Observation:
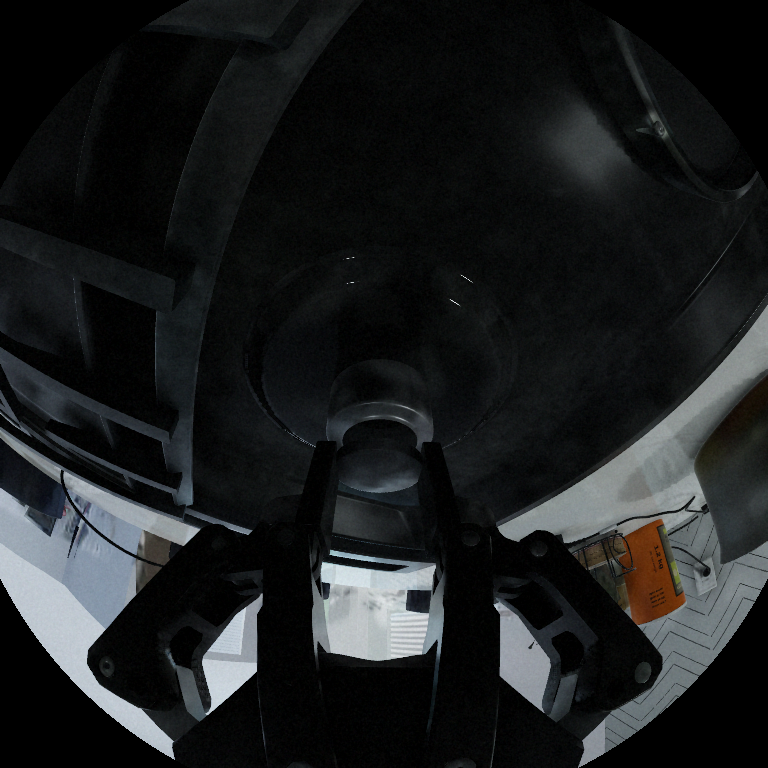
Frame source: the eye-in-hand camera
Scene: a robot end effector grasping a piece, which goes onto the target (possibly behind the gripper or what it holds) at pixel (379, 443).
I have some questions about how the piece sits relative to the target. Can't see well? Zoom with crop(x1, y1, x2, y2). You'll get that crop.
crop(300, 380, 450, 530)
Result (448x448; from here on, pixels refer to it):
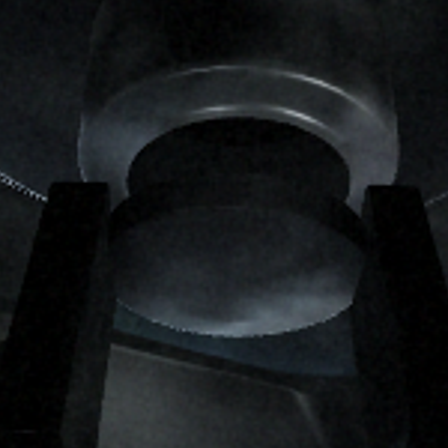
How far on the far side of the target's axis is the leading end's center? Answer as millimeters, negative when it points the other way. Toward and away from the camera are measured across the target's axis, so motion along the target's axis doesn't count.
-0.3
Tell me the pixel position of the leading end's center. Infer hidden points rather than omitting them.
x=234, y=244
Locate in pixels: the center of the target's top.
x=237, y=188
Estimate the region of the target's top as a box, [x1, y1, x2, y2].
[119, 113, 357, 248]
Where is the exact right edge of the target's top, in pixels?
x=356, y=188
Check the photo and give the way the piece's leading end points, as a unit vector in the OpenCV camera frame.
[0.01, -0.70, 0.72]
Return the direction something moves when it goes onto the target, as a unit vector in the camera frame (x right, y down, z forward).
[0.00, -0.69, 0.72]
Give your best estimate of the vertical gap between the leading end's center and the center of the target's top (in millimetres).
9.1
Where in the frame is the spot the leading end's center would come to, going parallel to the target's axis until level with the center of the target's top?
x=235, y=187
